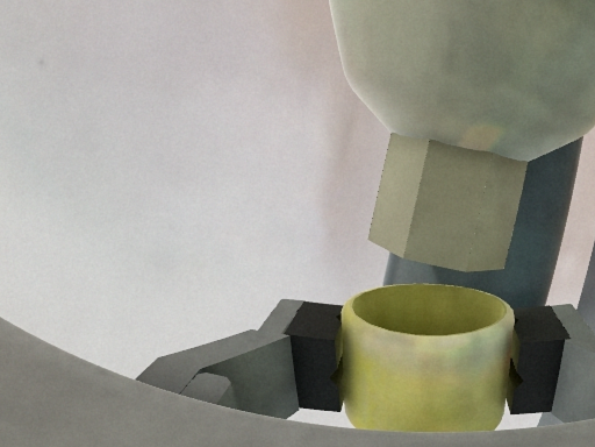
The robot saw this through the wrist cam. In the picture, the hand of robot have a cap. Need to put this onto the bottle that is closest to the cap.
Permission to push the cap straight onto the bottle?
No. Tilt the cap's back end 10.5° left, pivoting on its leading end. Shift the cap 3.6 mm away from the camera. Then push it straight on.
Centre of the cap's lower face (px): (428, 305)
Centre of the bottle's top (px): (436, 249)
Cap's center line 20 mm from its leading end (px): (425, 390)
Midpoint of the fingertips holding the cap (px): (426, 333)
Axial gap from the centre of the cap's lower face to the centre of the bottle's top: 10.9 mm
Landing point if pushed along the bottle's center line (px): (440, 254)
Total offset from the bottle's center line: 3.7 mm
